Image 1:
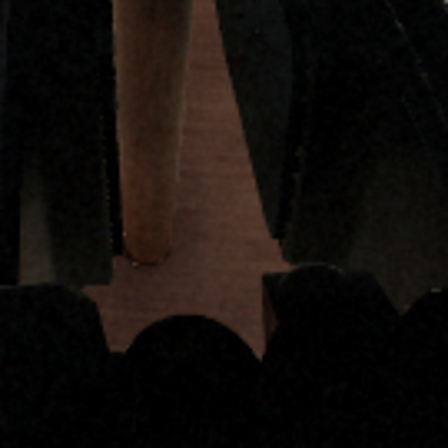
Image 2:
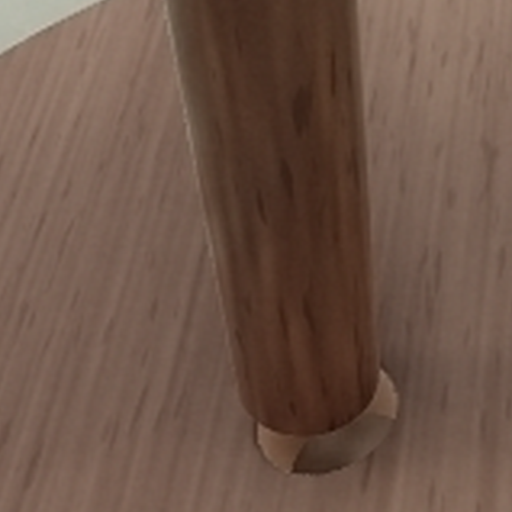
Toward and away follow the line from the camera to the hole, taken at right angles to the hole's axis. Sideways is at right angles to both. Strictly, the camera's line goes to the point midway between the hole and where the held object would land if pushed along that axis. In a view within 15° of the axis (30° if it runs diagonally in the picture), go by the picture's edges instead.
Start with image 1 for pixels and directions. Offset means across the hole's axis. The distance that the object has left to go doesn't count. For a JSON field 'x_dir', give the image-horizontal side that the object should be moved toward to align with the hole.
left
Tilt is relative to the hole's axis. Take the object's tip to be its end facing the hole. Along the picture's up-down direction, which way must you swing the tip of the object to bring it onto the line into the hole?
Upward
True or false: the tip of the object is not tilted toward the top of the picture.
True
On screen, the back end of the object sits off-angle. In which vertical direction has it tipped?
Up
